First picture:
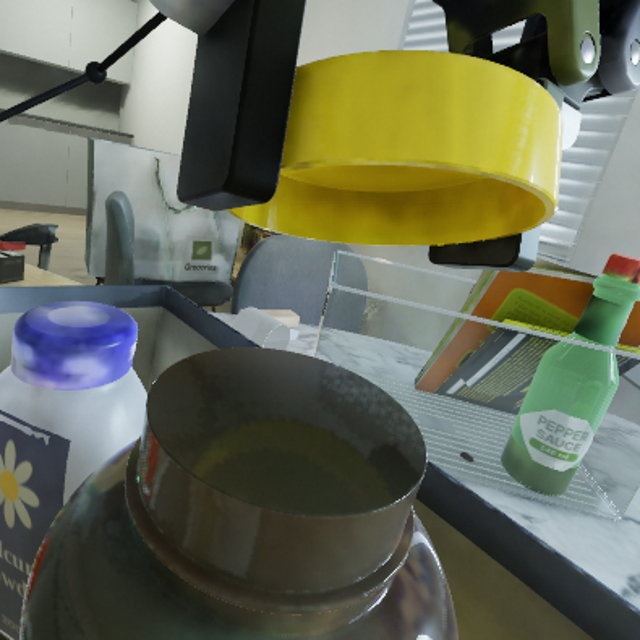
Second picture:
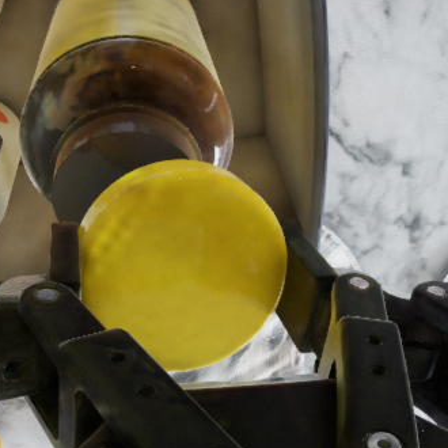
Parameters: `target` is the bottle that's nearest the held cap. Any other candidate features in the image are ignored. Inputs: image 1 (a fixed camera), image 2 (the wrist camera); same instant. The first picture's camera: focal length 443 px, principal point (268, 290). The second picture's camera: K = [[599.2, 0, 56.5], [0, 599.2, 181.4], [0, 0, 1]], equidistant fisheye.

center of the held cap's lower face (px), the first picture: (374, 218)
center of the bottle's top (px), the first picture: (289, 406)
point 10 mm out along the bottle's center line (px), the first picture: (301, 356)
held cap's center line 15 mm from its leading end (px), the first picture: (380, 138)
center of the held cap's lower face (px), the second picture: (174, 259)
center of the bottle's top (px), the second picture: (127, 199)
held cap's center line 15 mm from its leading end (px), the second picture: (184, 281)
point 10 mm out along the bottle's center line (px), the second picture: (127, 218)
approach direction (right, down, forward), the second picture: [0.09, -0.56, 0.82]
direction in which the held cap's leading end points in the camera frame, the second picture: [0.02, -0.24, 0.97]
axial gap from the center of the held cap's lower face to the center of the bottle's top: 35 mm
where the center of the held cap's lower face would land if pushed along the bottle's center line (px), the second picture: (167, 188)
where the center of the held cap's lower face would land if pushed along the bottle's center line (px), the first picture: (330, 386)
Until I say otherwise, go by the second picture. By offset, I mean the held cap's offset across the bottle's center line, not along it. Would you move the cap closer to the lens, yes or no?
No
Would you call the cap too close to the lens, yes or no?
Yes
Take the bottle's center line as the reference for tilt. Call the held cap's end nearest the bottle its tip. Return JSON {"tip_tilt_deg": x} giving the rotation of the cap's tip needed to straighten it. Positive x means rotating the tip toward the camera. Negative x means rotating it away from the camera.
{"tip_tilt_deg": 20}
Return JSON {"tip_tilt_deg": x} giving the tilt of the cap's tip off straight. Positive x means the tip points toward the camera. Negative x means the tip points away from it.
{"tip_tilt_deg": -20}
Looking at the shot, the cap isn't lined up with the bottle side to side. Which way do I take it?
Left
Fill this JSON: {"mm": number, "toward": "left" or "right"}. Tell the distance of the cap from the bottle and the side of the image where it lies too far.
{"mm": 13, "toward": "right"}
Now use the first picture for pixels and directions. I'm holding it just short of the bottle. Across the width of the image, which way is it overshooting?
To the right.
